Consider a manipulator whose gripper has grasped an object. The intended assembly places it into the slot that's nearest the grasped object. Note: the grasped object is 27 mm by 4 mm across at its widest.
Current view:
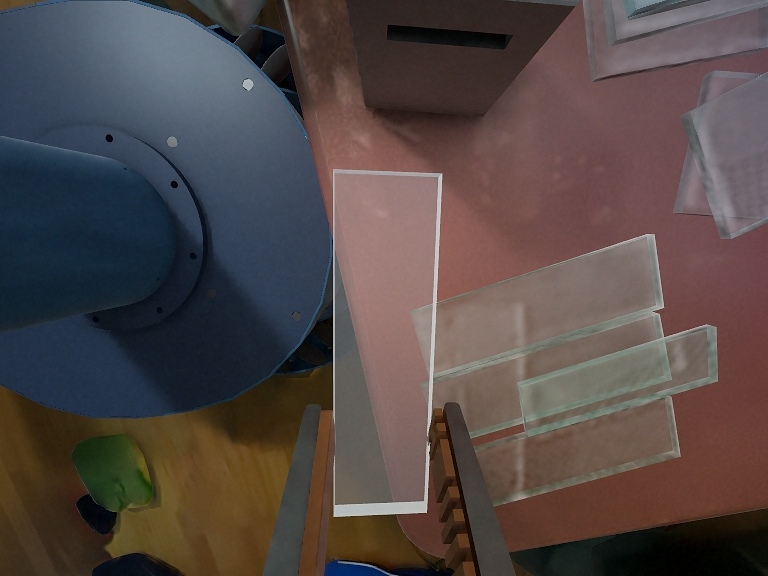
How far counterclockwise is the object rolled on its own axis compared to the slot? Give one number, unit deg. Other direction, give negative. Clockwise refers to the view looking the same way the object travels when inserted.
-5

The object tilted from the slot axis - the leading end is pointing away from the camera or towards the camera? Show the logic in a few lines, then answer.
Leading end at [387, 173]
50 mm back along its center line: [383, 362]
If it were straight, that would be at [373, 358]
The difference has a component of 3.5 px towards the camera
At about 1.52 px/mm, that's 3.5 / 1.52 = 2.3 mm
Its rear end leans asin(2.3 / 50) = 3° that way, so its leading end points away from the camera
So: away

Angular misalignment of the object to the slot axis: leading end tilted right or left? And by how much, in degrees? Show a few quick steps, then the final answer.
Leading end at [387, 173]
50 mm back along its center line: [383, 362]
If it were straight, that would be at [373, 358]
The difference has a component of 10.9 px right
At about 3.58 px/mm, that's 10.9 / 3.58 = 3.0 mm
Its rear end leans asin(3.0 / 50) = 3° that way, so its leading end points left
So: 3° left

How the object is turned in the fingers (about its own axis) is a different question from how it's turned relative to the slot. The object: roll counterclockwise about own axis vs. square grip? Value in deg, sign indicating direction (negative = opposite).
-1

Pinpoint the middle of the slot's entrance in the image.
[447, 37]

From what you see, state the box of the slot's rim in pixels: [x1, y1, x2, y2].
[386, 24, 513, 49]

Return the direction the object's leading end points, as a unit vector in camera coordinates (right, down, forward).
[0.02, -0.99, -0.14]

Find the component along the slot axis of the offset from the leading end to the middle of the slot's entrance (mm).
30.9

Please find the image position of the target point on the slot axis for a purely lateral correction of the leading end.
[433, 176]
